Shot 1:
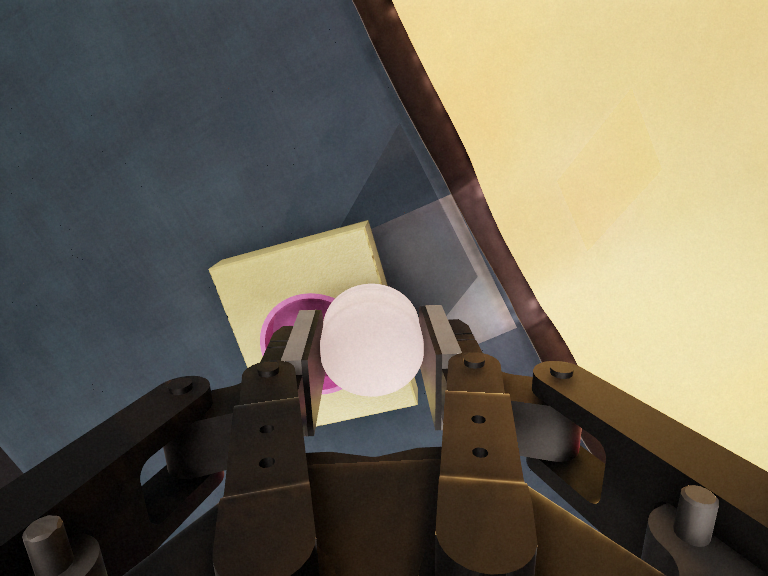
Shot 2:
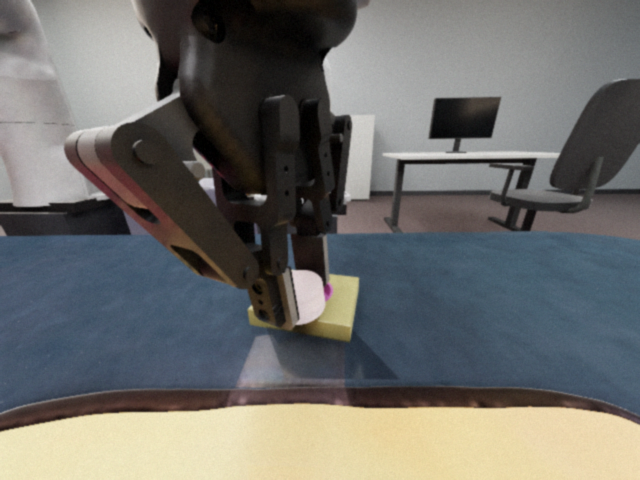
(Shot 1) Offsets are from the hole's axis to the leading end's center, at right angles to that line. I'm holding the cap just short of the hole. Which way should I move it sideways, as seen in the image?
Left.
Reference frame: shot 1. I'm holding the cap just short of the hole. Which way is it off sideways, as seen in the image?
Right.
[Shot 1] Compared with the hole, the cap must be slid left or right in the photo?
Left
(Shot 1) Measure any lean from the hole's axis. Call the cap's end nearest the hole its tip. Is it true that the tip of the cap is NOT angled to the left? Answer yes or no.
no
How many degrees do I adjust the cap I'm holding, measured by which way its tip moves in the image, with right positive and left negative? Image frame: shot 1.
6°
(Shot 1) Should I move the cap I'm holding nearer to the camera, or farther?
I should move it farther.
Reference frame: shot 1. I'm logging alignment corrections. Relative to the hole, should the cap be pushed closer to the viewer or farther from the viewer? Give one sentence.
It should be pushed farther from the viewer.
